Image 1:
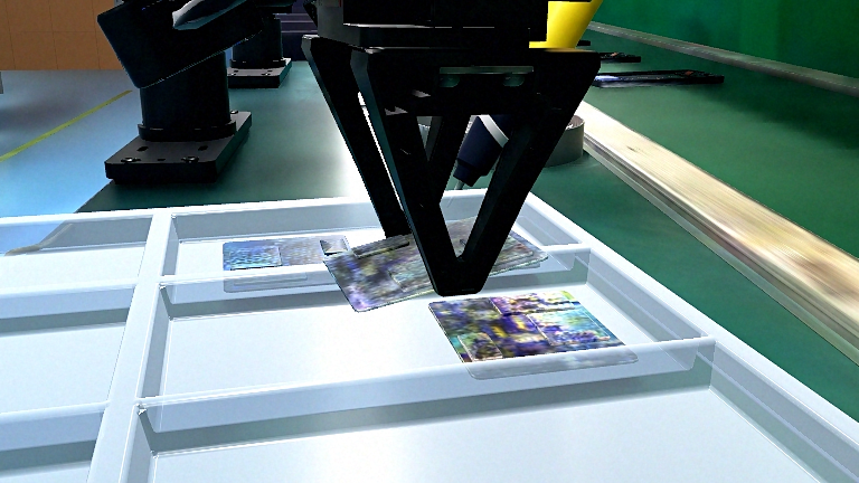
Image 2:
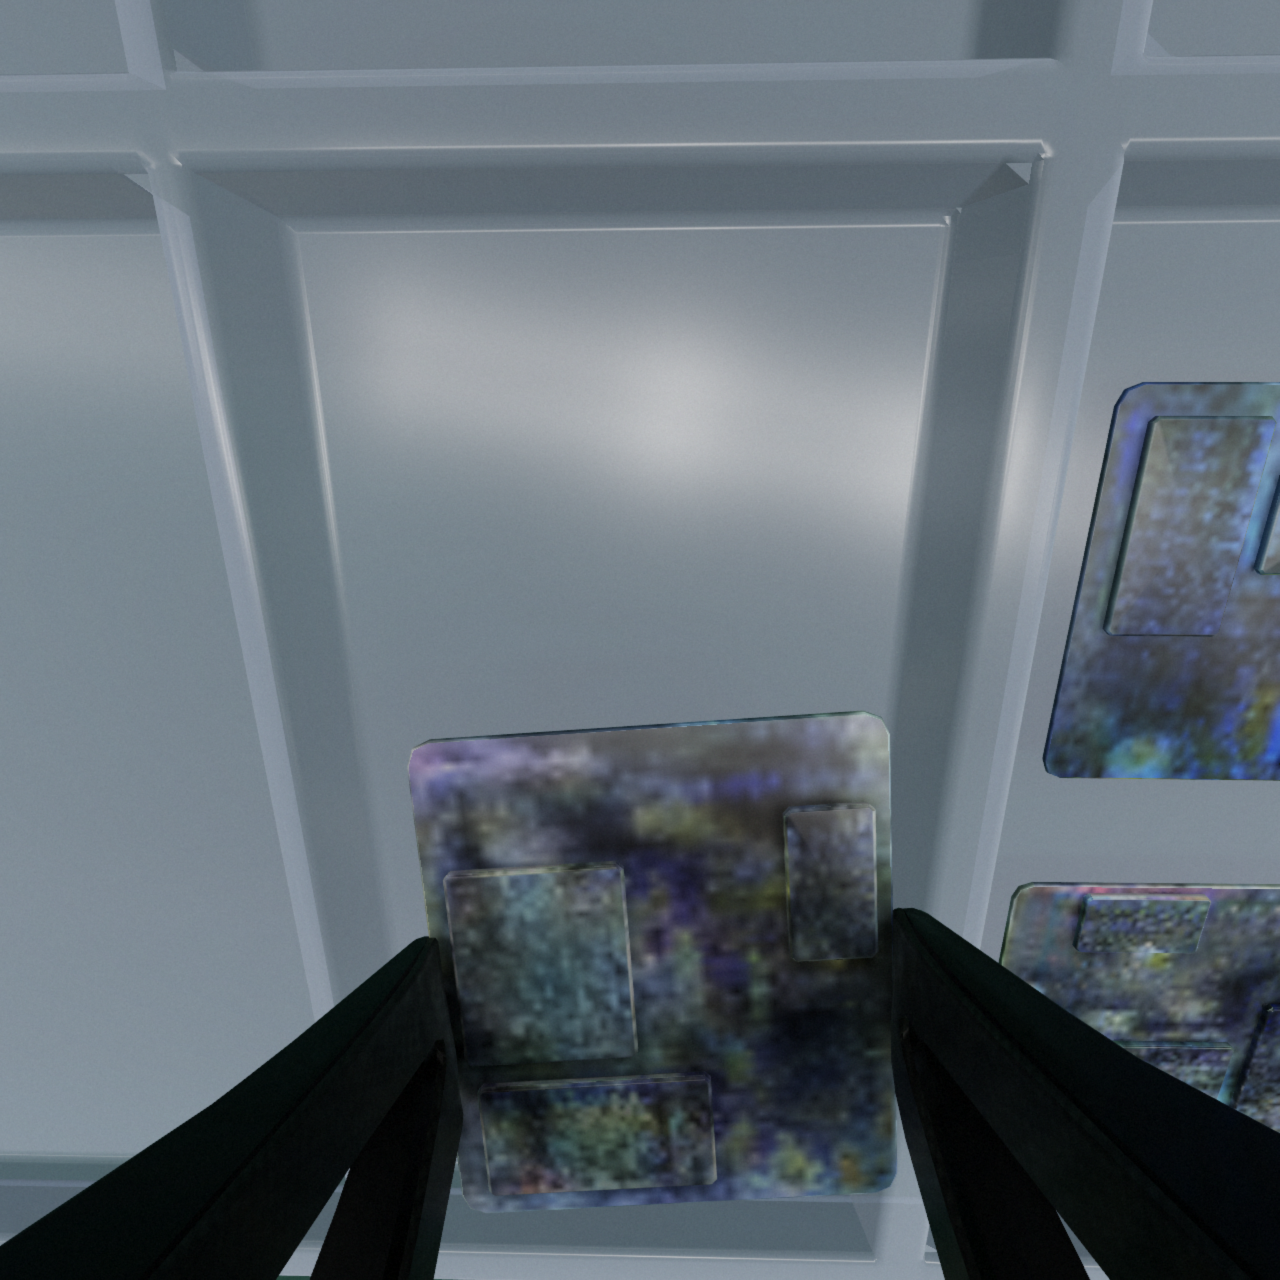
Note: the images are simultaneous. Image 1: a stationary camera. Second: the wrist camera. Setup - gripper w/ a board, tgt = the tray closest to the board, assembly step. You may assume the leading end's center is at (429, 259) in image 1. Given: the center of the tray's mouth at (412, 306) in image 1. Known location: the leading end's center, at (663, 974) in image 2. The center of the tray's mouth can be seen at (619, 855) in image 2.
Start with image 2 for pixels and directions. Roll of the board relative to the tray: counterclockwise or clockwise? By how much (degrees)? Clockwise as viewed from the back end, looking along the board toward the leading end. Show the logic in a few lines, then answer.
Across its leading end, its midline runs from (437, 987) to (891, 960)
Matched to the tray, that would run from (436, 973) to (891, 975)
So it's rolled about 4° counterclockwise
Answer: Counterclockwise, 4°
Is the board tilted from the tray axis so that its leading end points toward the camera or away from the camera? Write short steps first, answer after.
Leading end at (663, 974)
10 mm back along its center line: (664, 1027)
If it were straight, that would be at (663, 1040)
The difference has a component of 11.6 px toward the camera
At about 6.69 px/mm, that's 11.6 / 6.69 = 1.7 mm
Its back end leans asin(1.7 / 10) = 10° that way, so its leading end points away from the camera
Answer: Away
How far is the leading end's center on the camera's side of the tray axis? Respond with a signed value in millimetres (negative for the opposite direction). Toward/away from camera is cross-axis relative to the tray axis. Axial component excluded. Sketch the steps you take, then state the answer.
Image 2: leading end at (663, 974), tray at (619, 855)
Image 1: leading end at (429, 259), tray at (412, 306)
Let g be the gap along the axis, d the offset away from image 2's camera, and s the offset to the right in image 2
s ≈ 6.4 mm
In image 2 it looks 14.1 mm out along the axis: 0.58 g + 0.81 d - 0.04 s = 14.1
In image 1 it looks 16.3 mm out along the axis: 0.93 g + 0.07 d + 0.37 s = 16.3
Solving: g = 14.4 mm, d = 7.4 mm
Answer: -7.4
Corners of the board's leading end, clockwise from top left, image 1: (321, 260), (487, 215), (552, 258), (356, 314)
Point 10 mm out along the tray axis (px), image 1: (412, 279)
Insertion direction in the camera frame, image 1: [0.00, 0.95, 0.31]
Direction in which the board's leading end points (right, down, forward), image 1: [0.17, 0.93, 0.33]
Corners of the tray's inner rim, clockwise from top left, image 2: (176, 160), (1049, 148), (878, 1262), (378, 1251)
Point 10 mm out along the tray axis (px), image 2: (615, 901)
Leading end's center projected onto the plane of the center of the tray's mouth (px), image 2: (662, 899)
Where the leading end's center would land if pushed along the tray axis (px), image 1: (429, 298)
